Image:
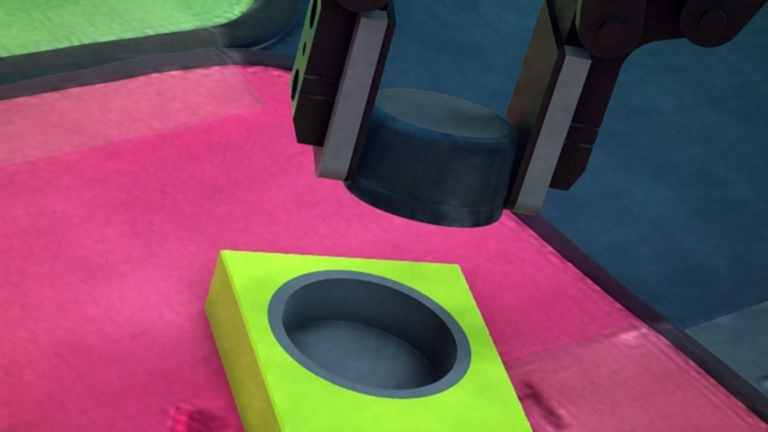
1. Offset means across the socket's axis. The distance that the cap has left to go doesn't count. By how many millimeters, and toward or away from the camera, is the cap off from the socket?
7.9 mm away from the camera.

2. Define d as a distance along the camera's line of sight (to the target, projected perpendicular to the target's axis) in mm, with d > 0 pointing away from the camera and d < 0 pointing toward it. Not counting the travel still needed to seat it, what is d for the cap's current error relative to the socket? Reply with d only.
7.9

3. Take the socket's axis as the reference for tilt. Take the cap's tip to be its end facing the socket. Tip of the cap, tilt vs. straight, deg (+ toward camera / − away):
14°

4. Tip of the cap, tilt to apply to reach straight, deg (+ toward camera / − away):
-14°

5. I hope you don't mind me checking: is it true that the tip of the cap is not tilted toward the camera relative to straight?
No

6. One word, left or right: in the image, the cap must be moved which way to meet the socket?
left

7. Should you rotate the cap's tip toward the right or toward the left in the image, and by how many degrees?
Toward the left, 4°

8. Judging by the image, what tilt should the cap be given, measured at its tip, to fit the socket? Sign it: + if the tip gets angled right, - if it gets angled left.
-4°

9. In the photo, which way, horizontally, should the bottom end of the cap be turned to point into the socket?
Left
